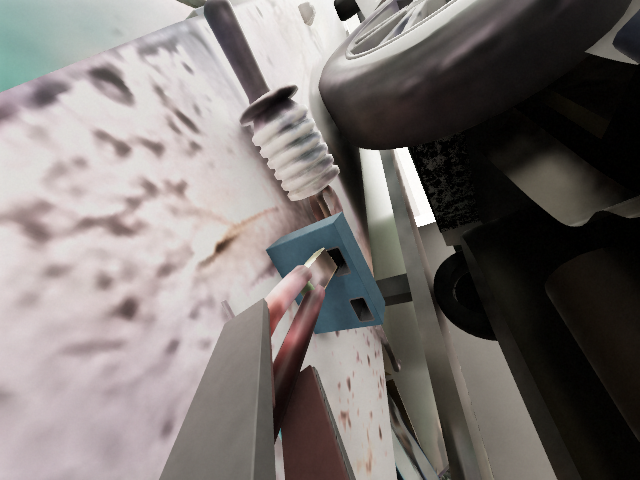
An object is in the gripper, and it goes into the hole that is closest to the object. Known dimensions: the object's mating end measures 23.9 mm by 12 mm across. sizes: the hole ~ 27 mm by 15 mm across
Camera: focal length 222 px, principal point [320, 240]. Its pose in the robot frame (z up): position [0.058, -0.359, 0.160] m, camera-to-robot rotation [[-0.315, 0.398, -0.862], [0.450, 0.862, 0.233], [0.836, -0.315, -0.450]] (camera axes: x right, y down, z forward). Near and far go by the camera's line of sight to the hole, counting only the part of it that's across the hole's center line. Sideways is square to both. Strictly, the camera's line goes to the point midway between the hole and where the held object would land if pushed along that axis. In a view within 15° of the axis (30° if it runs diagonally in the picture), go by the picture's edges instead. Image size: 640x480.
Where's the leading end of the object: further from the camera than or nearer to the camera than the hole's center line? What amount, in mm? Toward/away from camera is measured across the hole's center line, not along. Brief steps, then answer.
Leading end at [325, 258], hole at [337, 262]
Gap along the axis ≈ 9.2 mm
Pushed straight in, it lands at [328, 253]
Its miss has a component of 2.7 px nearer to the camera
Scale that way ≈ 0.9 px/mm
Offset = 2.7 / 0.9 = 3.0 mm
=> Nearer, 3.0 mm
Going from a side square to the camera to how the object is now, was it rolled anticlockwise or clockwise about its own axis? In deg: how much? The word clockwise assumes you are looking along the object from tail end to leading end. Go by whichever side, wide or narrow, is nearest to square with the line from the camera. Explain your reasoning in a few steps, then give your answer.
Across its leading end, its midline runs from [318, 249] to [332, 267]
Square to the camera, that would run from [315, 253] to [335, 263]
So it's rolled about 28° clockwise
=> Clockwise, 28°
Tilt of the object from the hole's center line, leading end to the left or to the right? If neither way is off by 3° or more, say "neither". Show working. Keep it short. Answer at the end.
Leading end at [325, 258]
50 mm back along its center line: [308, 290]
If it were straight, that would be at [304, 291]
The difference has a component of 2.9 px to the right
At about 1.43 px/mm, that's 2.9 / 1.43 = 2.0 mm
Its tail end leans asin(2.0 / 50) = 2° that way, so its leading end points to the left
=> neither
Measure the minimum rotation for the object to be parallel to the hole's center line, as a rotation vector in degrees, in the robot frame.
[0, 4, 0]
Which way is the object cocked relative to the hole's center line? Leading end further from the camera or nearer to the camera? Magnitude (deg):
Further, 3°
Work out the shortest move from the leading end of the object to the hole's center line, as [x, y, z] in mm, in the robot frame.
[0.0, 10.3, 4.2]
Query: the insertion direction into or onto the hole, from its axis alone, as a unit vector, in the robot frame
[-1.00, 0.00, 0.00]
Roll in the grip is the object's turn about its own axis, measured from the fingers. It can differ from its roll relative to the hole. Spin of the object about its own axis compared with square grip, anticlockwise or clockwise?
Anticlockwise
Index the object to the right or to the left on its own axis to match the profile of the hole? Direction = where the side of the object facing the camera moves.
Right
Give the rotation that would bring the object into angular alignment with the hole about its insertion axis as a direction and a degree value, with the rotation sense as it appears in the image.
clockwise 11 deg
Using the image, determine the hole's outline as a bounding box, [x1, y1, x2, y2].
[324, 247, 350, 275]
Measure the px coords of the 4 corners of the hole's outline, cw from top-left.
[324, 252], [338, 247], [350, 272], [336, 275]
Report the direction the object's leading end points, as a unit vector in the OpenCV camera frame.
[0.26, -0.37, 0.89]
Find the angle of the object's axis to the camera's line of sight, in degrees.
30°
